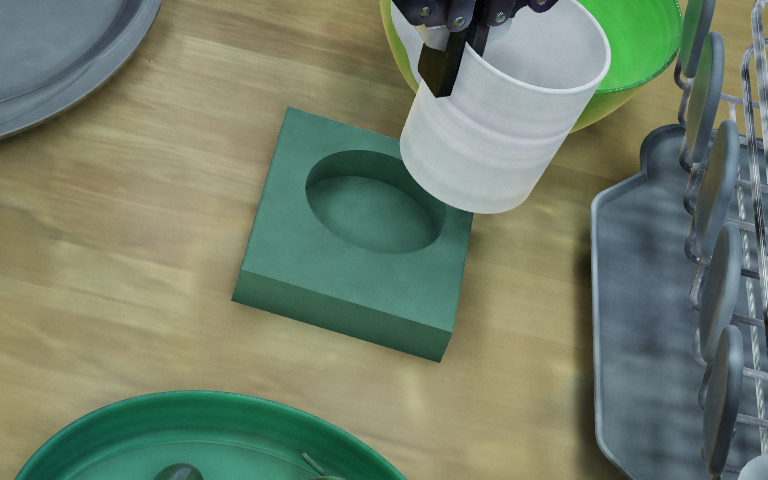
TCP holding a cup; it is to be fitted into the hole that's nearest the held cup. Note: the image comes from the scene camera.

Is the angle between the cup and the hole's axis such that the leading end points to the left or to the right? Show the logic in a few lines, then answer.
Leading end at [465, 162]
50 mm back along its center line: [504, 85]
If it were straight, that would be at [498, 81]
The difference has a component of 6.7 px to the right
At about 2.28 px/mm, that's 6.7 / 2.28 = 2.9 mm
Its top leans asin(2.9 / 50) = 3° that way, so its leading end points to the left
Answer: Left
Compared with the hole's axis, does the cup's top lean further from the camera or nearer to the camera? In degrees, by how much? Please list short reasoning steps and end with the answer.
If it were straight, the cup would be seen about 50° from end-on
It's seen about 49° from end-on
Its top leans 50 - 49 = 1° nearer to the camera, so its leading end points further from the camera
Answer: Nearer, 1 degree
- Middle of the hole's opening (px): [376, 200]
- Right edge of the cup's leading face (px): [530, 190]
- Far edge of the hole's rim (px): [394, 156]
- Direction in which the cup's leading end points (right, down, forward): [-0.31, 0.65, 0.69]
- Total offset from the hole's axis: 32.5 mm
